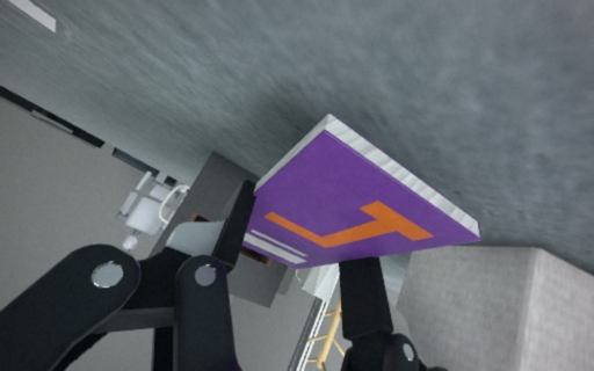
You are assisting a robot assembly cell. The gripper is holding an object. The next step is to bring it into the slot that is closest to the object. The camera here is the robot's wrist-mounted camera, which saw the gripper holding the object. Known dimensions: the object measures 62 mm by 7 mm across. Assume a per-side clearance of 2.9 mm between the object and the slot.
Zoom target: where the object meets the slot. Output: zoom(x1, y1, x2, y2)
zoom(140, 21, 490, 371)
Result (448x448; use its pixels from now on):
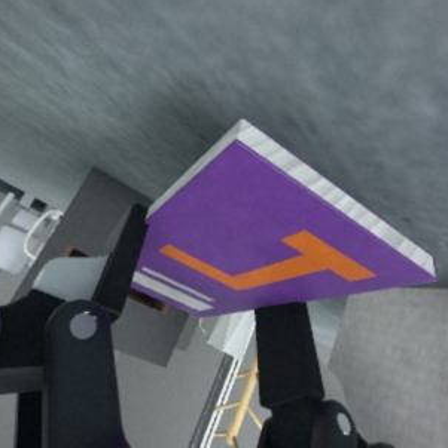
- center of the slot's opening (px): [119, 282]
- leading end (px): [152, 289]
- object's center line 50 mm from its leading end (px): [203, 268]
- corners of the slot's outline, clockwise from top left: [73, 248], [170, 293], [161, 312], [61, 268]
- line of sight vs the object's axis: 24°
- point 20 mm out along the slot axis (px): [126, 286]
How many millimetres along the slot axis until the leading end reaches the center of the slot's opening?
Unclear from nearly end-on: roughly 32 to 53 mm. A side view would settle it.
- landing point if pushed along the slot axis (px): [131, 278]
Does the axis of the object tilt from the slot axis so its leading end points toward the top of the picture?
no
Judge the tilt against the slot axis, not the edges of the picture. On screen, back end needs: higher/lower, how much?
Lower, 17°
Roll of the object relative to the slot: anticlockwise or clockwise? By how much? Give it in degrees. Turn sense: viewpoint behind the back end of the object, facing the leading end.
0°
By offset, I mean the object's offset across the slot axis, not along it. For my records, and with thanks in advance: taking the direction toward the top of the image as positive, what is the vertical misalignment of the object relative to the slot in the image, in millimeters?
+1.7 mm
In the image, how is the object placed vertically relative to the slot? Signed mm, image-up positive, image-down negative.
+1.7 mm
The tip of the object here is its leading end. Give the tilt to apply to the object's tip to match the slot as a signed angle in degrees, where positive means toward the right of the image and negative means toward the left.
+6°
